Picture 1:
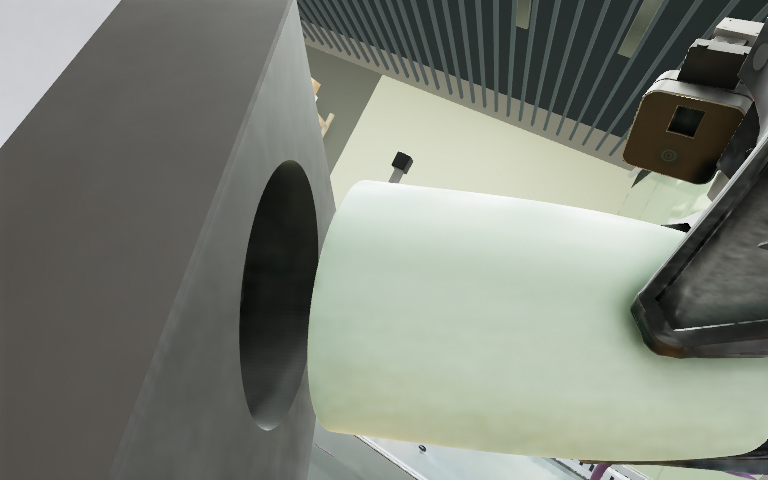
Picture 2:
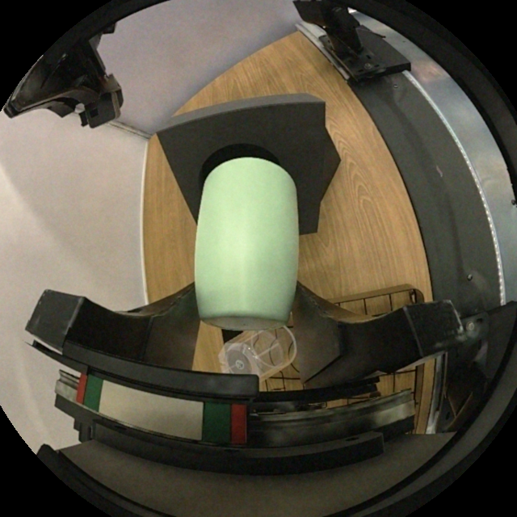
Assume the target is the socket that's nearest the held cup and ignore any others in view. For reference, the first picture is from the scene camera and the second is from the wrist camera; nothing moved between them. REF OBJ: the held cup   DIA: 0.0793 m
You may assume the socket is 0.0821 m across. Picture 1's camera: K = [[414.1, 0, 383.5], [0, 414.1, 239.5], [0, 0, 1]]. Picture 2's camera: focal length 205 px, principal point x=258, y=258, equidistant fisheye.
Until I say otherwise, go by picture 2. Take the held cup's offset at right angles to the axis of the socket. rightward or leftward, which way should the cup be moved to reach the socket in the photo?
leftward
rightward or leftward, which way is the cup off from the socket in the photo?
rightward
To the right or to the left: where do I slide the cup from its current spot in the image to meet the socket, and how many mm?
To the left, 5.7 mm
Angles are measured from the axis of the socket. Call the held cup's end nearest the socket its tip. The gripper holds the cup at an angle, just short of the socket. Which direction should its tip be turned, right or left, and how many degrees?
Left, 7 degrees
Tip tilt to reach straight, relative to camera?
8° away from the camera.
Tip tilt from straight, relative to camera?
8° toward the camera.
